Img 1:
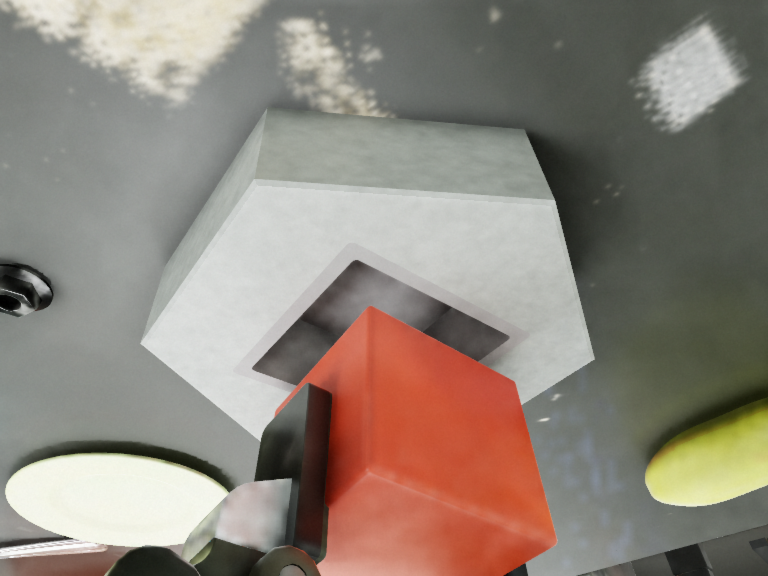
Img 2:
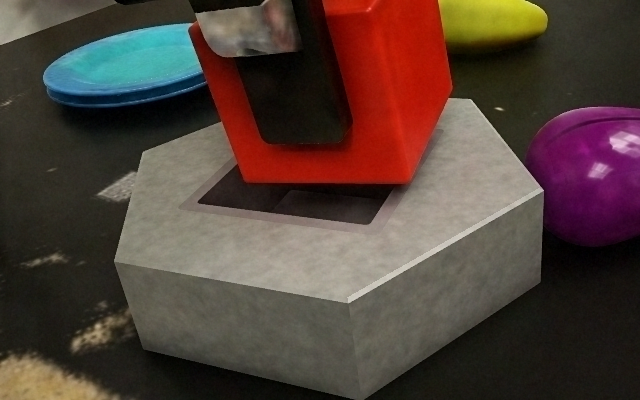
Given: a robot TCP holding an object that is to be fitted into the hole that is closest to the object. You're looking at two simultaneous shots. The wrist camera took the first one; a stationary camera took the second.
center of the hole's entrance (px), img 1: [379, 353]
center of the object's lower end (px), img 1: [393, 395]
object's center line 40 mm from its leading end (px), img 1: [398, 540]
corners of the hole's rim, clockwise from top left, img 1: [355, 258], [511, 337], [396, 421], [250, 369]
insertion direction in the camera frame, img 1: [-0.05, -0.72, 0.69]
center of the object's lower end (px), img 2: [352, 135]
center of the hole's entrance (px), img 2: [317, 167]
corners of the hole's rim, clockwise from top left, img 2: [195, 203], [279, 123], [429, 134], [369, 225]
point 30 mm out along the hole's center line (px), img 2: [302, 61]
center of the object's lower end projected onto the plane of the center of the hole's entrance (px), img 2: [354, 153]
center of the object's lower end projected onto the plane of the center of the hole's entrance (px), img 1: [391, 378]
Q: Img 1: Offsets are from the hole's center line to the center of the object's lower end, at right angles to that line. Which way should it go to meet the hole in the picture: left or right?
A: Left
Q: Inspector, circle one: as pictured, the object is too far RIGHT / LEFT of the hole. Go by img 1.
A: Right
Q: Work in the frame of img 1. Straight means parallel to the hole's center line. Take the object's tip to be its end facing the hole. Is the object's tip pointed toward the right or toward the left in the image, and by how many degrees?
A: Toward the right, 2°
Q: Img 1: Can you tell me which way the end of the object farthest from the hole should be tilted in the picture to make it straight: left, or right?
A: Right
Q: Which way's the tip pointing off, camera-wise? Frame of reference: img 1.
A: Away from the camera.
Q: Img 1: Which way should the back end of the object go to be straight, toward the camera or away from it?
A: Away from the camera, by 8°.
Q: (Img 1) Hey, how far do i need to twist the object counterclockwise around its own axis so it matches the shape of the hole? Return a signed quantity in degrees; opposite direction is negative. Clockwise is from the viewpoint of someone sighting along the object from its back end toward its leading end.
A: -1
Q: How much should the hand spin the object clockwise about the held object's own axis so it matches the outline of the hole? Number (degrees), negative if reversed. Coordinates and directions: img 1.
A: 1
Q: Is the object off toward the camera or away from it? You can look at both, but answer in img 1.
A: away
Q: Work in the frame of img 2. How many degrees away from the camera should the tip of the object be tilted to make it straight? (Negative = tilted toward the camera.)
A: -4°
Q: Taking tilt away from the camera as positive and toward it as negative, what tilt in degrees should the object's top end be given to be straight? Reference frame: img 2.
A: +4°
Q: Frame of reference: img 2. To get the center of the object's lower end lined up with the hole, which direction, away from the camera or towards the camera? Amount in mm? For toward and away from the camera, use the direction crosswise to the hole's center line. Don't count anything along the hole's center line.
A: towards, 5.5 mm
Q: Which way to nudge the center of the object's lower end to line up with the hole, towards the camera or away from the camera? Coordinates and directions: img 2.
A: towards
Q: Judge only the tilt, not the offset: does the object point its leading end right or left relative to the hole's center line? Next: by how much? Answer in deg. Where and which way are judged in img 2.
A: right, 7°
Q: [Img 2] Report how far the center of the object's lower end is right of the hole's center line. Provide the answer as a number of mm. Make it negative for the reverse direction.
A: 10.5
